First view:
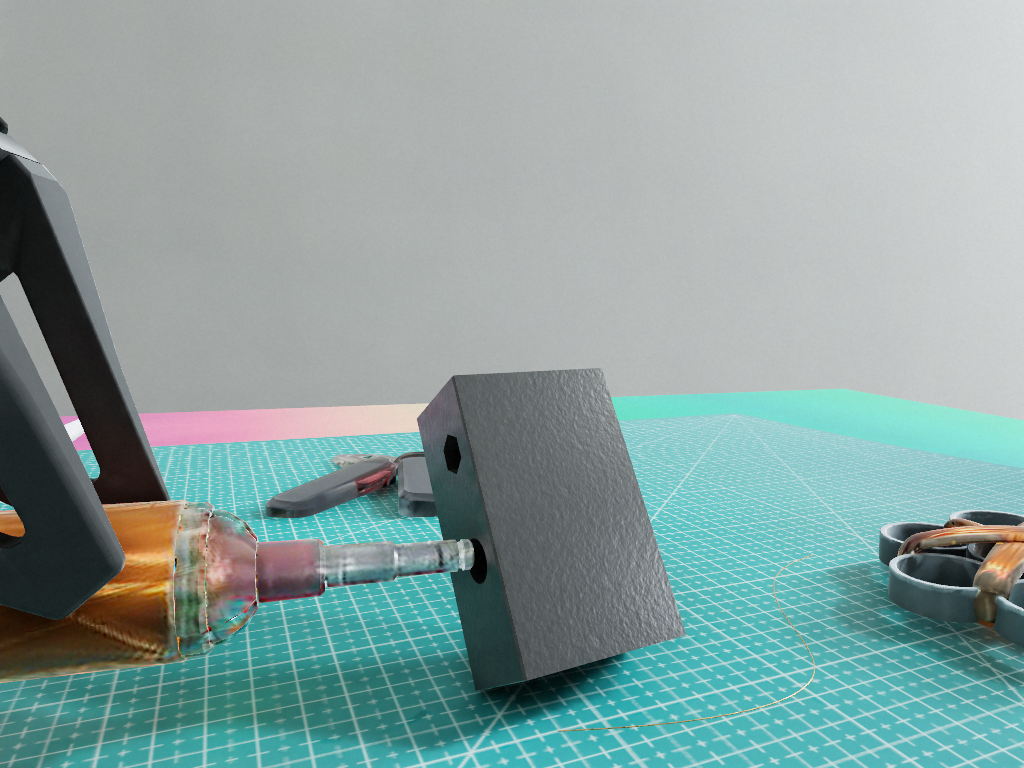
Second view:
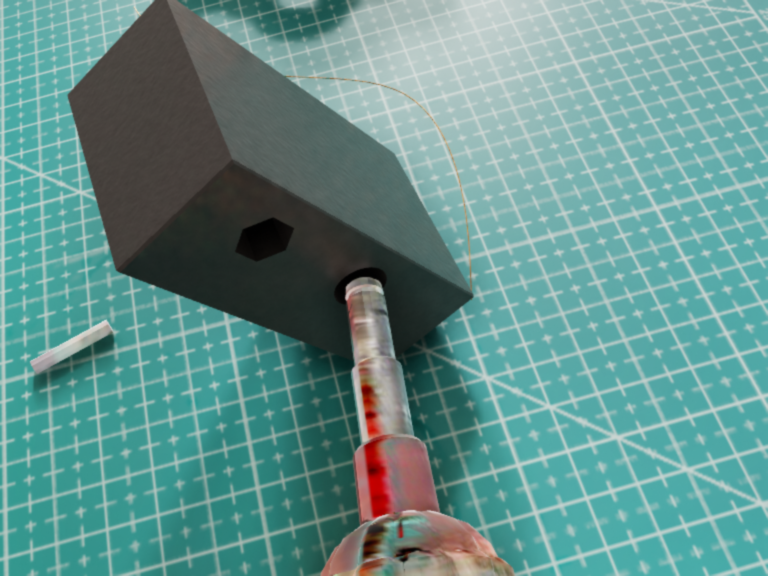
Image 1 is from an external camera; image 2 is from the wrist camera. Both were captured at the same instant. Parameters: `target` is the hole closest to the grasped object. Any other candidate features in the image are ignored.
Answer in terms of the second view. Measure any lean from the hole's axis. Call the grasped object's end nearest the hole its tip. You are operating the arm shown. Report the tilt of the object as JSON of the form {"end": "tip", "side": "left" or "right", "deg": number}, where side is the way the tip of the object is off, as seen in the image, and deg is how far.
{"end": "tip", "side": "right", "deg": 13.3}
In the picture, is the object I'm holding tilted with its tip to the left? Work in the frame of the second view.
No
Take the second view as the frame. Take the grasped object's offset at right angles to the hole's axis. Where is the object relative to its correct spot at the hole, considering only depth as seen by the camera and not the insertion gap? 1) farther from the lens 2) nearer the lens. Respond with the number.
2
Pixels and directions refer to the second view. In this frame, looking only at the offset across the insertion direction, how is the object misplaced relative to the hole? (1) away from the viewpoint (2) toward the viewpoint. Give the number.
2
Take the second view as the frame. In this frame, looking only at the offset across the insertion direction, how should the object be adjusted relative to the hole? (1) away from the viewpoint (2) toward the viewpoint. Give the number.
1
